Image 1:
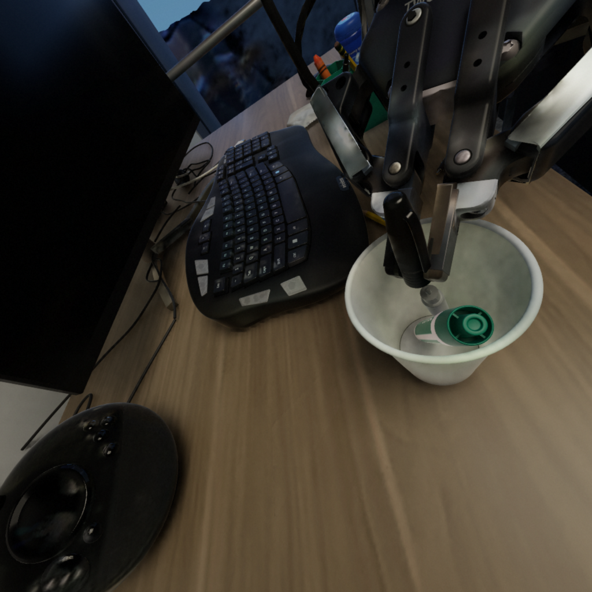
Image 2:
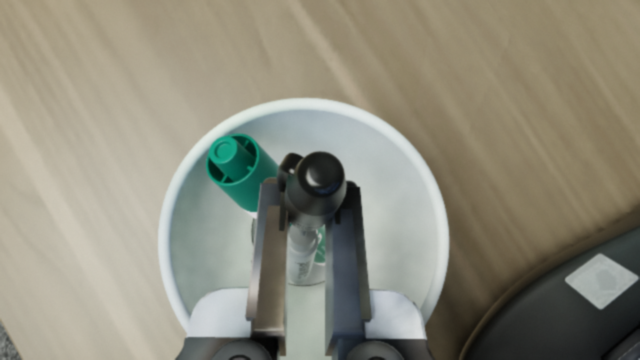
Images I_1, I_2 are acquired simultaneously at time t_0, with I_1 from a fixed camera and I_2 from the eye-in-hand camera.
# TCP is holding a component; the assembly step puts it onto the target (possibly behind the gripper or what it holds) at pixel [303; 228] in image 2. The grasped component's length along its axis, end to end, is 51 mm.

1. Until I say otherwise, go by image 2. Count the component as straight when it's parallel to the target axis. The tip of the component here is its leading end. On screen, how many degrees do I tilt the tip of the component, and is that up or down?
5°, up
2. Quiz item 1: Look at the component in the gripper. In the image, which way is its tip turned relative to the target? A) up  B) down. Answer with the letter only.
B
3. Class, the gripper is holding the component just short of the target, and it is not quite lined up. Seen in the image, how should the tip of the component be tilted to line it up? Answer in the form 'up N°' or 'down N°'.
up 5°
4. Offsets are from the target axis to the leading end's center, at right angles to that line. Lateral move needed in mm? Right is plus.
-1.5 mm
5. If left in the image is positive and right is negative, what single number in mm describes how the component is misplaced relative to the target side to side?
-1.5 mm
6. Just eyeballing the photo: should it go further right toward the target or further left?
It should go further left.
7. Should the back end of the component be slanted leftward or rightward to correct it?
It should be slanted leftward.
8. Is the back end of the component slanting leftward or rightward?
It slants rightward.
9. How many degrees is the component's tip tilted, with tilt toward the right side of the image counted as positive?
-2°
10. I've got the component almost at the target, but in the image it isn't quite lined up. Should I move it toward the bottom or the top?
bottom
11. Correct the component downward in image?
Yes
